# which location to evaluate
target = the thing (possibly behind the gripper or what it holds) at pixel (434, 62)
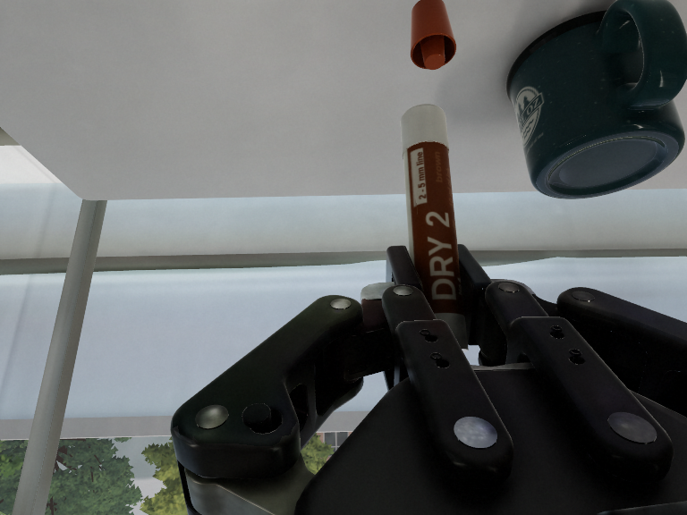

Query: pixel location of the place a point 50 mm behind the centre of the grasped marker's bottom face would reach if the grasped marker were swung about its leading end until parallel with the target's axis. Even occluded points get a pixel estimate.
(435, 233)
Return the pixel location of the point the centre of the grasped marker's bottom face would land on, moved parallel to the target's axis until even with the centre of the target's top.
(417, 66)
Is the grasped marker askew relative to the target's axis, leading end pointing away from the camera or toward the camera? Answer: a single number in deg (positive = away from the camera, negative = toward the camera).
-1
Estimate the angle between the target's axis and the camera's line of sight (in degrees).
46°
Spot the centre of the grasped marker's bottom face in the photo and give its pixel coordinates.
(422, 117)
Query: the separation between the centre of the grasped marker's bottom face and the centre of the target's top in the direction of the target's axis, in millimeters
25.9 mm
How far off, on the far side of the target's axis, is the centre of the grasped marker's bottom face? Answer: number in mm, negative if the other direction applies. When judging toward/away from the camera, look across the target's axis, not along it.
+0.2
